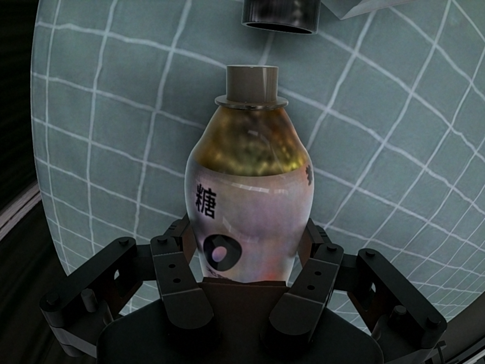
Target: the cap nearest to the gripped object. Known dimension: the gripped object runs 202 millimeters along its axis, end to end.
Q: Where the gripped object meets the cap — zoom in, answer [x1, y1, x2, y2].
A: [150, 0, 380, 230]
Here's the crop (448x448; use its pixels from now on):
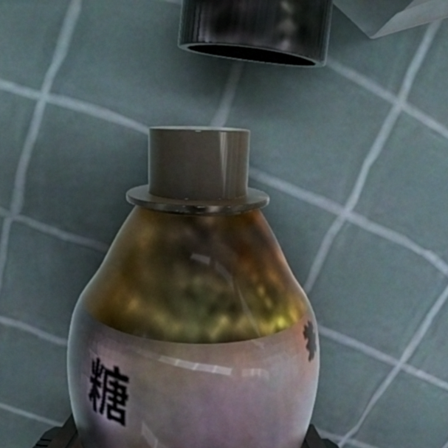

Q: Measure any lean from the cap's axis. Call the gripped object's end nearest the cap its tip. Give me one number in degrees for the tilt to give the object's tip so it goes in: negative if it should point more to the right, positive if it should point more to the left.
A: -4°

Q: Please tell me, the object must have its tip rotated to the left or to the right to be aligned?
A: To the right.

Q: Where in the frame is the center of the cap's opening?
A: (251, 54)

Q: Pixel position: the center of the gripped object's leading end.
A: (199, 127)

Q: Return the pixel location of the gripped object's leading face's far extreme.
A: (201, 126)

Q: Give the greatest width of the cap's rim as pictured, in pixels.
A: 130

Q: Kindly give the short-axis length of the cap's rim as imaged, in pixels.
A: 13

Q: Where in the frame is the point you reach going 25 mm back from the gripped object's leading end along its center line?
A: (197, 235)

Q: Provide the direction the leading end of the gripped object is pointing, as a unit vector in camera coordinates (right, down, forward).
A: [0.01, -0.87, -0.50]

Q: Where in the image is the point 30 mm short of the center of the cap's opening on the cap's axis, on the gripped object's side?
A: (236, 184)

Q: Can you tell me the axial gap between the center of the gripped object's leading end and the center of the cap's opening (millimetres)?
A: 17.8

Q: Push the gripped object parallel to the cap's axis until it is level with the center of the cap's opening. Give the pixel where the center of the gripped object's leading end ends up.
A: (206, 49)

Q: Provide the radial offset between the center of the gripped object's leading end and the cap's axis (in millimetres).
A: 9.6
